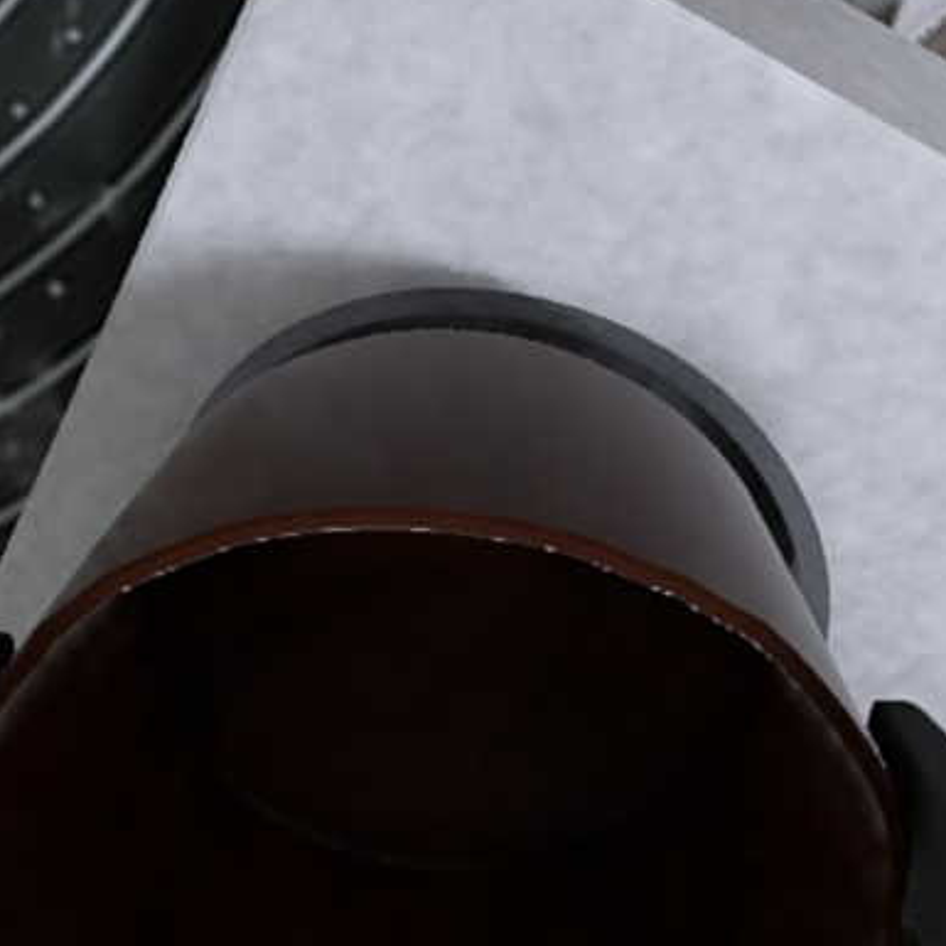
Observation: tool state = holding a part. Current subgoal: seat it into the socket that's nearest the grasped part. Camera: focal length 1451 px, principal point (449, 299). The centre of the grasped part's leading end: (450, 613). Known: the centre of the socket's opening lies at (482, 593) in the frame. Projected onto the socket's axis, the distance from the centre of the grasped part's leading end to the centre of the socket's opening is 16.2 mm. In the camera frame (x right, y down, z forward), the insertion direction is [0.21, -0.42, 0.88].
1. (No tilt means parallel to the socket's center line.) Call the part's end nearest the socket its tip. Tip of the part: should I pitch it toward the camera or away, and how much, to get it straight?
Toward, 2°

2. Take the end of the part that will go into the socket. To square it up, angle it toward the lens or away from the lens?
Toward the lens

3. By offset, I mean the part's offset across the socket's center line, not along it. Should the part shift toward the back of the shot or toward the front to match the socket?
Toward the back

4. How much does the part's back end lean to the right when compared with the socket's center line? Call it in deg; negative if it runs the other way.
8

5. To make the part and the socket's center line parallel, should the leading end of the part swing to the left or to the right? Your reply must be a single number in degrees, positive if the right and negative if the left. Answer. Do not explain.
8

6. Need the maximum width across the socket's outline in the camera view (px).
626 px

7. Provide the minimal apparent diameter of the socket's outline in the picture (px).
499 px

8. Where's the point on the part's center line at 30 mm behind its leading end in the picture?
(421, 891)

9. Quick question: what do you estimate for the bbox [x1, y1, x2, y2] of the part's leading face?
[130, 325, 778, 852]

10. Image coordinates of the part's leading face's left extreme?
(134, 534)

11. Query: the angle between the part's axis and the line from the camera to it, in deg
38°

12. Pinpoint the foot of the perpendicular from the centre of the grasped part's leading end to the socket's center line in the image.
(448, 702)

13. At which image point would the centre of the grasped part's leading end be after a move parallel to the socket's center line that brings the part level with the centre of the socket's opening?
(485, 509)

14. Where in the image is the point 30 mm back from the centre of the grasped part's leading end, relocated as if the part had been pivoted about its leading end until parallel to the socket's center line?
(359, 885)

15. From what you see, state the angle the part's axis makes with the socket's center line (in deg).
8°
